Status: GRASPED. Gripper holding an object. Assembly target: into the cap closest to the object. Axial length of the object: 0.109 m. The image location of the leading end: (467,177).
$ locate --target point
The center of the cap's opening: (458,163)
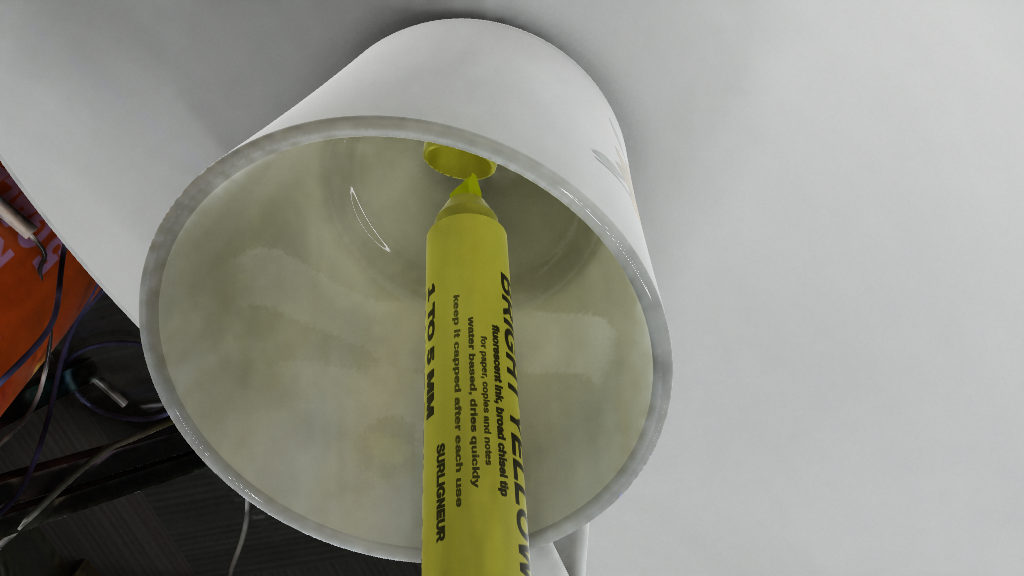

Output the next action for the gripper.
Tilt the object's tail end 10 degrees left and 18 degrees away from the camera, pivoting on its leading end. Shift the object 2.4 mm left and 8.3 mm away from the camera. Then guide it straight in.

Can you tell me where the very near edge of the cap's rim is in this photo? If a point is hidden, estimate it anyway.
(462,148)

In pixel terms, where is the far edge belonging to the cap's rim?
(456,177)

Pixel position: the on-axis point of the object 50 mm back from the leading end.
(473,387)

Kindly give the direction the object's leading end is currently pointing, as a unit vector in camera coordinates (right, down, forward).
[-0.05, -0.81, 0.58]

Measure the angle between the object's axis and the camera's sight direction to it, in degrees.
48 degrees

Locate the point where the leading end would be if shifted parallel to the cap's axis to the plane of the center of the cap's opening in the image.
(473,148)
